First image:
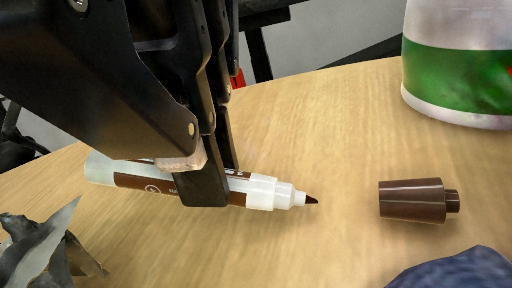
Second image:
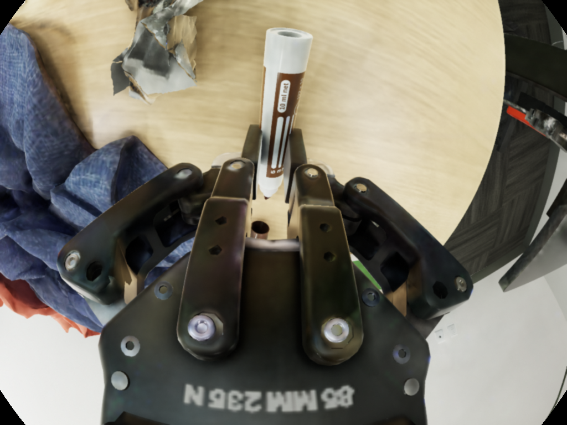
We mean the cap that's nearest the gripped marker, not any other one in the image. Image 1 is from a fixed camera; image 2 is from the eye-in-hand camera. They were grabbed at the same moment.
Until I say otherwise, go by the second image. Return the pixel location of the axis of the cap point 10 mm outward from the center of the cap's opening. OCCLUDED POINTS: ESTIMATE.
(262, 217)
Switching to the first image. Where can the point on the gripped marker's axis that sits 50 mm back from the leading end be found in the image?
(215, 184)
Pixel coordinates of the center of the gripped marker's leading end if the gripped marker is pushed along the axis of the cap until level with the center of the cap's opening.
(379, 203)
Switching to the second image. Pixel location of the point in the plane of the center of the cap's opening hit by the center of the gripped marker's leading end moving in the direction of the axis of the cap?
(260, 224)
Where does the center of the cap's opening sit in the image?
(259, 227)
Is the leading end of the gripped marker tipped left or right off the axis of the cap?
right
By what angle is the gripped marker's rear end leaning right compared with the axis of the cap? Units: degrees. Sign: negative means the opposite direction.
-5
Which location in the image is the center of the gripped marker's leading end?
(267, 198)
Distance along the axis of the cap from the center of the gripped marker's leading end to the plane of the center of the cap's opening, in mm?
26.4 mm
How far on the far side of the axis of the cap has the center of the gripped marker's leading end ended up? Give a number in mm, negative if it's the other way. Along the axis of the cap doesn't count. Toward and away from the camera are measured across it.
3.0
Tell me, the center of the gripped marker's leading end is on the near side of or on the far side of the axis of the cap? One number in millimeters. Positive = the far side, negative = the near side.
3.0
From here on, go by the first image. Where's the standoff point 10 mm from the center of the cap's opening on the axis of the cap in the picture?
(354, 198)
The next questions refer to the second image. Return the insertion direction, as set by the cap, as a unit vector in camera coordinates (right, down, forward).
[-0.25, 0.75, 0.62]
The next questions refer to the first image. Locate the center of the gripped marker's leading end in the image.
(318, 201)
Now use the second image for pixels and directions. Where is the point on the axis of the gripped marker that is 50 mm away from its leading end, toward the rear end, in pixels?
(274, 145)
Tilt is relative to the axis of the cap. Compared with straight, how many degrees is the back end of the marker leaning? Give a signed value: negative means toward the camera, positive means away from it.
-18°
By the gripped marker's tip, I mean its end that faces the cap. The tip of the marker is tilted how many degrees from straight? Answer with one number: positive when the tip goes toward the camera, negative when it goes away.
-18°
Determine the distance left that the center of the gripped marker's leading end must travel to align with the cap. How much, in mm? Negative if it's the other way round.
0.2
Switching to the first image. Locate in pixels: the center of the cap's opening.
(379, 199)
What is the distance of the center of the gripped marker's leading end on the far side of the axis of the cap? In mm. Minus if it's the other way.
2.5
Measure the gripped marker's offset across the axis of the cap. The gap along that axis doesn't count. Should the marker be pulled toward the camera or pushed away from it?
pulled
